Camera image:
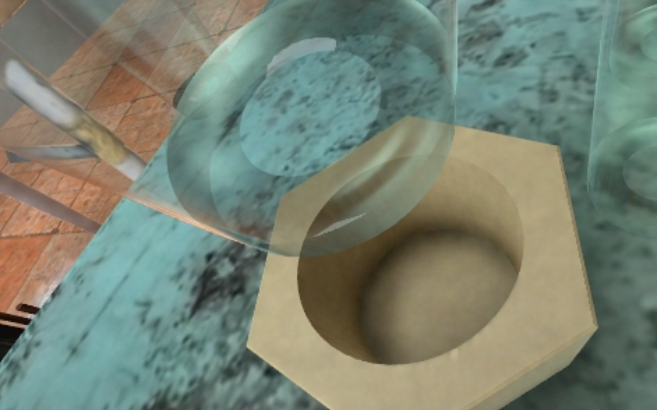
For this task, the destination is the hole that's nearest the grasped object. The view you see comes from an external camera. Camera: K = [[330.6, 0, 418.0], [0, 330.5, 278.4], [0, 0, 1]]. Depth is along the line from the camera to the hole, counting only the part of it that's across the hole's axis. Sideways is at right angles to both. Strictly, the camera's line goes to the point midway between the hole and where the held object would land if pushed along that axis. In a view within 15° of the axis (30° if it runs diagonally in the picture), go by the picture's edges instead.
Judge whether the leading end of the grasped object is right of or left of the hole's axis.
Left
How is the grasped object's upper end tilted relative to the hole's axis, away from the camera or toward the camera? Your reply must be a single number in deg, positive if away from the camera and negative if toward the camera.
-7
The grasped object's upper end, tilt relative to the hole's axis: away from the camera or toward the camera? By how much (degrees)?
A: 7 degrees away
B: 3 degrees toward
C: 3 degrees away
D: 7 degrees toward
D
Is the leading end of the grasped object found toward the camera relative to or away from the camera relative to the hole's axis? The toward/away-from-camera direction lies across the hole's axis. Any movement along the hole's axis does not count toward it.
Away
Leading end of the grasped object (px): (324, 135)
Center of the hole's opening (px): (401, 245)
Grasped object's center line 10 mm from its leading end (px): (292, 86)
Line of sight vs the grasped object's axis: 49 degrees
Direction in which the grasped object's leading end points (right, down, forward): [0.20, 0.30, 0.93]
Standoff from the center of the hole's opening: 33 mm
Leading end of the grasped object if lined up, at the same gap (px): (338, 147)
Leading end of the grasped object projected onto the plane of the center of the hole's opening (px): (390, 234)
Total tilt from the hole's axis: 7 degrees
